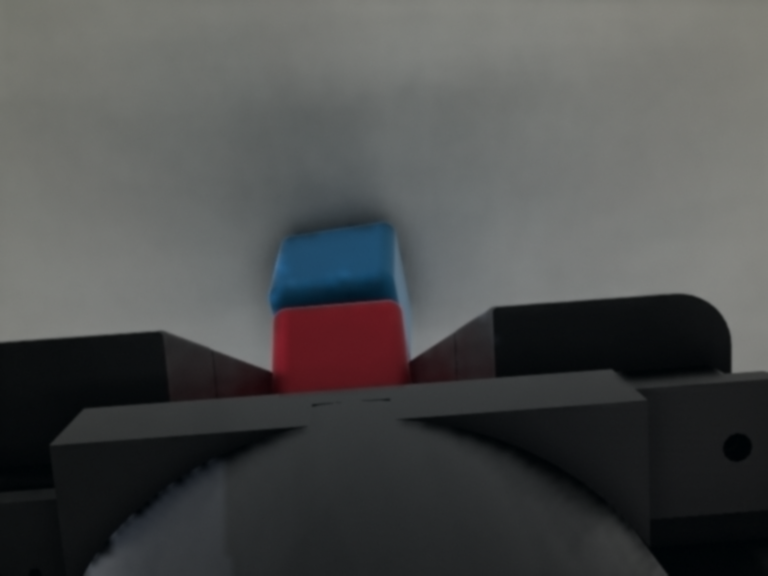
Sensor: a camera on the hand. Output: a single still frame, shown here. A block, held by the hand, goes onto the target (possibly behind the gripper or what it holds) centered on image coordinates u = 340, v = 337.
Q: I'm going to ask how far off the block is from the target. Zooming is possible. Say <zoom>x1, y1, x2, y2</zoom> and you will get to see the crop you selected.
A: <zoom>170, 200, 440, 470</zoom>
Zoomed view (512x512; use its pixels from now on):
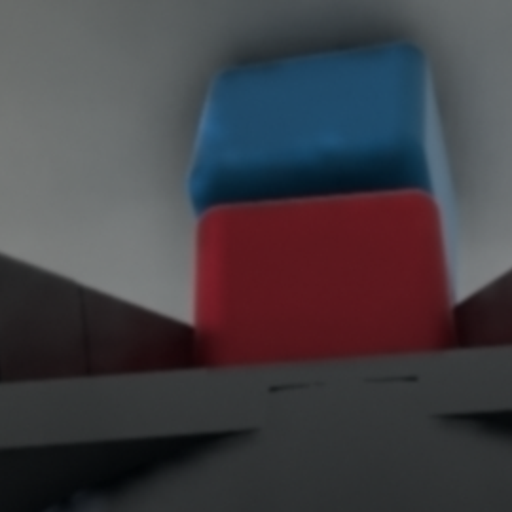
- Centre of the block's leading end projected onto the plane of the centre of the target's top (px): (328, 248)
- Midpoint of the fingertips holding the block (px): (351, 366)
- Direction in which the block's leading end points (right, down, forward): [-0.07, -0.66, 0.74]

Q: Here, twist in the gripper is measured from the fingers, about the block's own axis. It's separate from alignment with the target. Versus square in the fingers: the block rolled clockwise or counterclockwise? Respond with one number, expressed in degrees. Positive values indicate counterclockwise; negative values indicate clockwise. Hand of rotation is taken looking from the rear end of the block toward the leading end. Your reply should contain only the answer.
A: 1

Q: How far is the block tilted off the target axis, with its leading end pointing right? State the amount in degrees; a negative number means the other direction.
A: -7

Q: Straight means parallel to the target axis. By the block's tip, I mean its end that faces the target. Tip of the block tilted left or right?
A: Left

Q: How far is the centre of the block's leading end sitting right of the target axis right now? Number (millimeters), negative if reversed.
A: 0.4

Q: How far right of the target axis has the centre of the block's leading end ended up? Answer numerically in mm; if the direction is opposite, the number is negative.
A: 0.4
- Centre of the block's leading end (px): (325, 277)

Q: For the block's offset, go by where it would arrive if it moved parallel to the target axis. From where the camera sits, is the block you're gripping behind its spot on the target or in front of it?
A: In front

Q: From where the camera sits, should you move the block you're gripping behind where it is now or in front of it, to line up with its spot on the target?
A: Behind
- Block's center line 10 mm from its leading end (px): (328, 346)

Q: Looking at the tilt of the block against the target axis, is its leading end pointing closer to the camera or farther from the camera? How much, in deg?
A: Closer, 10 degrees

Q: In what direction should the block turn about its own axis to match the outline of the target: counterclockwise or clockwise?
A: Counterclockwise
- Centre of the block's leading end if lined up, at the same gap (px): (319, 290)
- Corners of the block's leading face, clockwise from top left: (196, 198), (435, 179), (442, 349), (224, 367)
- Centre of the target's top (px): (323, 261)

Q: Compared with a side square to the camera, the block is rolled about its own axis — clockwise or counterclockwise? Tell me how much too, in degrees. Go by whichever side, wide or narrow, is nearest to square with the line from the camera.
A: Counterclockwise, 2 degrees
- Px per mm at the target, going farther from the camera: 7.5
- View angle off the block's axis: 45 degrees
